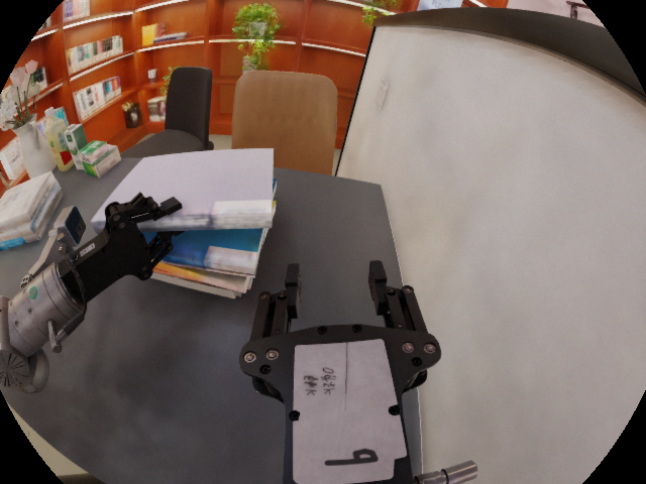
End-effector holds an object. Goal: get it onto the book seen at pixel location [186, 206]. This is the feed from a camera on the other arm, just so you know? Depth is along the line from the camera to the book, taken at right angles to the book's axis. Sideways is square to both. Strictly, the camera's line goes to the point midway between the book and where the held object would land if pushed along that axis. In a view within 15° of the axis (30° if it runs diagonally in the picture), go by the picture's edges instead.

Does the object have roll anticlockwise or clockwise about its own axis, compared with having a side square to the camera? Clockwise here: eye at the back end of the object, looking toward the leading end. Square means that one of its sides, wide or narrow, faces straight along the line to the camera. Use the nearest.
clockwise

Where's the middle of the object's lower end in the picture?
(190, 190)

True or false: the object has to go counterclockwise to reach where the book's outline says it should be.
False.

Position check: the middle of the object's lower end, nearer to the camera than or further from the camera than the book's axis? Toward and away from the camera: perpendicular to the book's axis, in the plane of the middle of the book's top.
further

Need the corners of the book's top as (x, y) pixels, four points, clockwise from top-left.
(149, 168), (277, 178), (254, 268), (96, 241)

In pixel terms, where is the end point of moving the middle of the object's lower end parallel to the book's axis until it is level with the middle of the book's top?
(193, 199)

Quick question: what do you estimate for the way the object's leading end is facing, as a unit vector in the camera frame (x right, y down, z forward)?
[-0.11, 0.73, 0.68]

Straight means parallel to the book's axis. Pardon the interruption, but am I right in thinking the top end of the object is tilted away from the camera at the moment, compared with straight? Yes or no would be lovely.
Yes

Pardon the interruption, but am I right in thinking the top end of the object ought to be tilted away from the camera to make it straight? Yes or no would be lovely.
No
